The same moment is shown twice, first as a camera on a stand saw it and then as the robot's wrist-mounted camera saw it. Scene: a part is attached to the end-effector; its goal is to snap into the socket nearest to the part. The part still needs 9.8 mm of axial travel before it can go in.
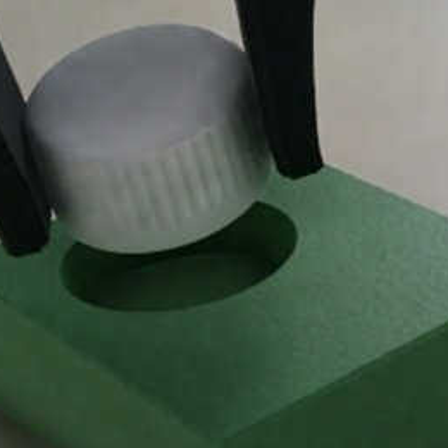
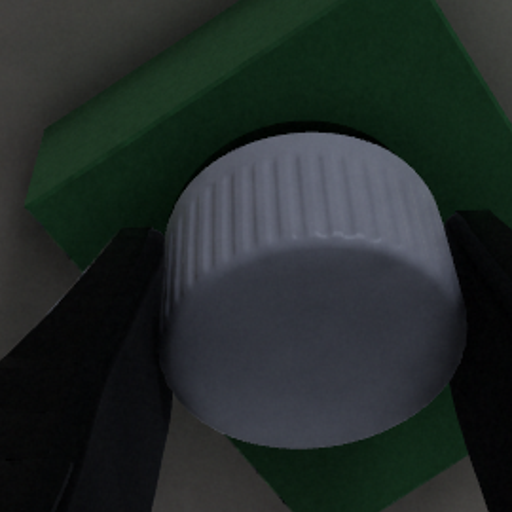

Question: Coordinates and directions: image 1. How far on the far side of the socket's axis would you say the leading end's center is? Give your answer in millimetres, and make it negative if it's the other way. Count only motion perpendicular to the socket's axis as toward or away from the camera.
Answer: +6.5
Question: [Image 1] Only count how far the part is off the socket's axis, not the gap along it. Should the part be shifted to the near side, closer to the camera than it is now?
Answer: Yes
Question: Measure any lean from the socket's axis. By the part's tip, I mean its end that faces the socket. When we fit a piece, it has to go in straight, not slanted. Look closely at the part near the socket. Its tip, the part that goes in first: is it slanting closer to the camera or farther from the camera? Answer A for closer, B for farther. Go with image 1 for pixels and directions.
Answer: B
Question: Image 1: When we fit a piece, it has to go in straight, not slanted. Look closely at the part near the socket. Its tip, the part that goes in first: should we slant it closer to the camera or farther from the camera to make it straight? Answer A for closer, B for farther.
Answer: A
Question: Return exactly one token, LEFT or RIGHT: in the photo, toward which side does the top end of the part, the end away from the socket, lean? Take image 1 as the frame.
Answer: LEFT
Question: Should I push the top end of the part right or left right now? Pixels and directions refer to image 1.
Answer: Right
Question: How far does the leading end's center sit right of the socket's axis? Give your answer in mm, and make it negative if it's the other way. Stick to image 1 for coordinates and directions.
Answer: -0.3
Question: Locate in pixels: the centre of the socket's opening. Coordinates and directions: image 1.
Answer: [178, 250]
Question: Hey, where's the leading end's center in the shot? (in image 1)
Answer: [163, 178]
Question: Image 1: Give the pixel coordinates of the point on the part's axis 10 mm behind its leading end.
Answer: [147, 128]
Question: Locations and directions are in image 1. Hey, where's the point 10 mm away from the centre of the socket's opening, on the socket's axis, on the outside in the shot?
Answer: [168, 194]
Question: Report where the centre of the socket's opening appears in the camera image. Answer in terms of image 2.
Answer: [298, 242]
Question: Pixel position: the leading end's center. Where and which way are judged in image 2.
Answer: [303, 239]
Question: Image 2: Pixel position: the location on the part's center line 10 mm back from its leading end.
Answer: [309, 299]
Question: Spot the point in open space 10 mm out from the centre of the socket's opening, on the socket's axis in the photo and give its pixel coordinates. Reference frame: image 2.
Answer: [309, 283]
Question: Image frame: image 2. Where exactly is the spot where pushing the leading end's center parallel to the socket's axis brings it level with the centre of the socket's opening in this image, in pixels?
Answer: [292, 202]
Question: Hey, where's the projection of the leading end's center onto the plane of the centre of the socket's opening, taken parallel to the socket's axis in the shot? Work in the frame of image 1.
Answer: [173, 233]
